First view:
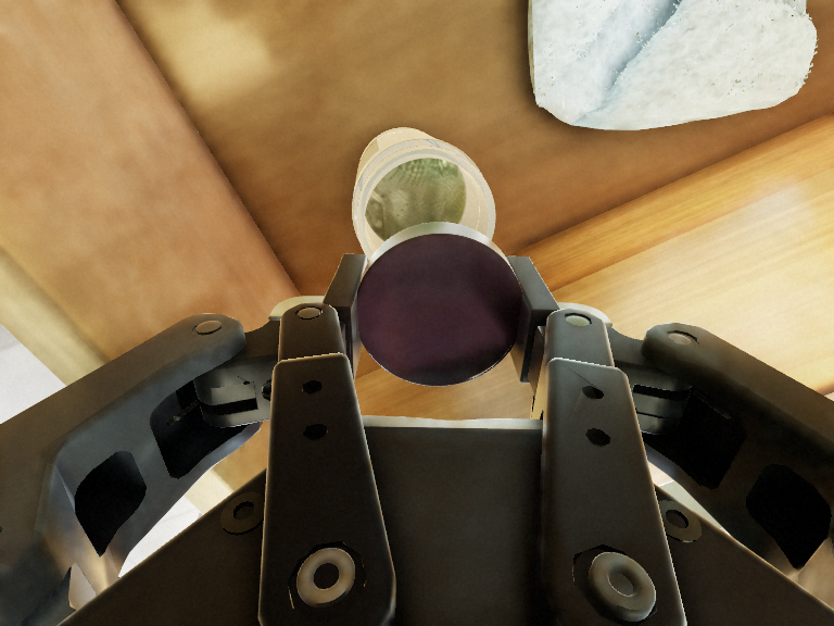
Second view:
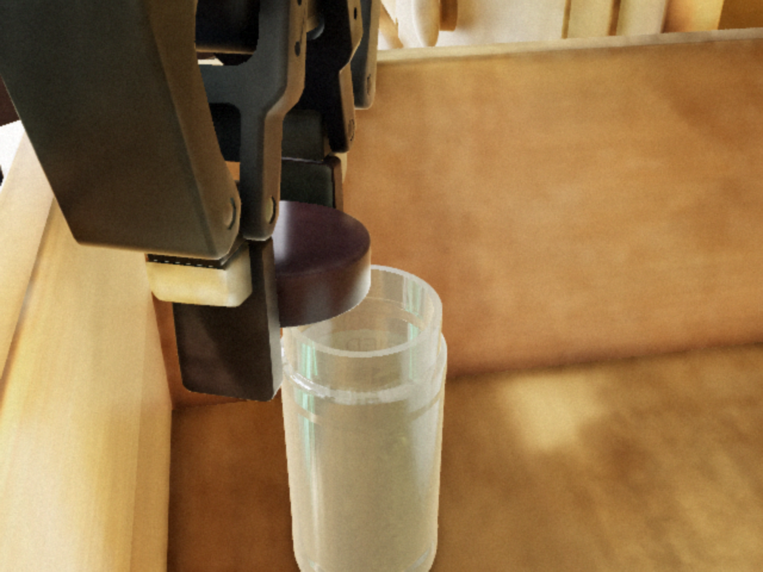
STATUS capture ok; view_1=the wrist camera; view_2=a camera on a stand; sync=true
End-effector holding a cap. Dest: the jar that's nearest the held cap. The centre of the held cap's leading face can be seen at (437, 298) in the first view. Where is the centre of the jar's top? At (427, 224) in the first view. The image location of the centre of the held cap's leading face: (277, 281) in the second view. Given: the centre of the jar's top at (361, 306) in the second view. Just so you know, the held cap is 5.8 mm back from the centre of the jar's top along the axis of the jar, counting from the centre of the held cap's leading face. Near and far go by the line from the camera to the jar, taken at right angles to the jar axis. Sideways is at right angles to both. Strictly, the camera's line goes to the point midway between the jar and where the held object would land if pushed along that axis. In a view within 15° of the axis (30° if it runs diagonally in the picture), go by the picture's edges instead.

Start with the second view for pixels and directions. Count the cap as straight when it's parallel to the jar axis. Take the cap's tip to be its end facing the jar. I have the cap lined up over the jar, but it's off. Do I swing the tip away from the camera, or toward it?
Away from the camera.
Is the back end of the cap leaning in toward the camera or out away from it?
away
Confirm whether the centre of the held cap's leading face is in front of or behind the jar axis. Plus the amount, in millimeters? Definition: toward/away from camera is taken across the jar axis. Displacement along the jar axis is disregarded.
4.1 mm behind
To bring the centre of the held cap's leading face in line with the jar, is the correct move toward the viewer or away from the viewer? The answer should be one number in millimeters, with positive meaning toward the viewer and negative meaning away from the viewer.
4.1
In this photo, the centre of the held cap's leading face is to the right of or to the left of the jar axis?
Left
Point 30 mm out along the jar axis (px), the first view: (446, 260)
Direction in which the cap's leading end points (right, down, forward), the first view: [0.01, -0.44, 0.90]
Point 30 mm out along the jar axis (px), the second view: (359, 195)
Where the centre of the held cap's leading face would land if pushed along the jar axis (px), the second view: (279, 301)
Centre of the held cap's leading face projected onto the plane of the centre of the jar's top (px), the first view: (434, 290)
